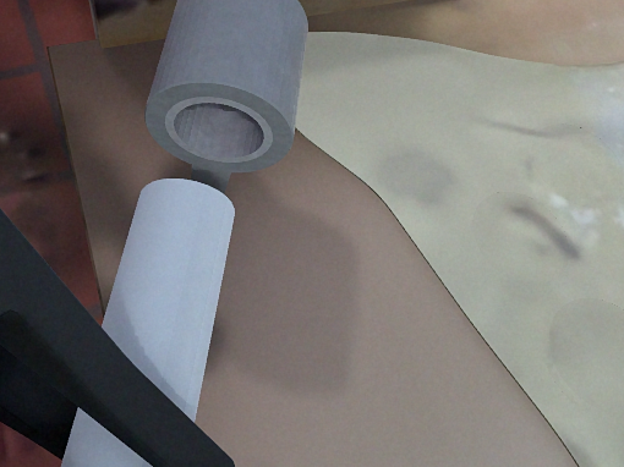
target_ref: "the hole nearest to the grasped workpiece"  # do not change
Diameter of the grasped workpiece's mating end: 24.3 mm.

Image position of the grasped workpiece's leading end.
(188, 203)
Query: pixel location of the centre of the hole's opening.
(218, 131)
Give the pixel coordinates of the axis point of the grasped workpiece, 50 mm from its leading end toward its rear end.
(140, 403)
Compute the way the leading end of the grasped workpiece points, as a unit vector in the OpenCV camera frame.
[0.10, -0.83, 0.55]
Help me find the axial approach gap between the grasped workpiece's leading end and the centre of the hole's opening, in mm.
35 mm
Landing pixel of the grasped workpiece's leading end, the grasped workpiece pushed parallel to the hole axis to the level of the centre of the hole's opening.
(211, 99)
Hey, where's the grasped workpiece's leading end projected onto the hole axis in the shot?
(197, 232)
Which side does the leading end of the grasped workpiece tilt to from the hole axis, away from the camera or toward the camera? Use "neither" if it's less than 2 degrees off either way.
neither
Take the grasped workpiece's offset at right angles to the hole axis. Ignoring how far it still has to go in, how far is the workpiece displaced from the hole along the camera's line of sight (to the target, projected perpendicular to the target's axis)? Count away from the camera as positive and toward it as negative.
-15 mm
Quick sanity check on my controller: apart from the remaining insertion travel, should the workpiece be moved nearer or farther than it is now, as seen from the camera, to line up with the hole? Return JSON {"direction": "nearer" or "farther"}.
{"direction": "farther"}
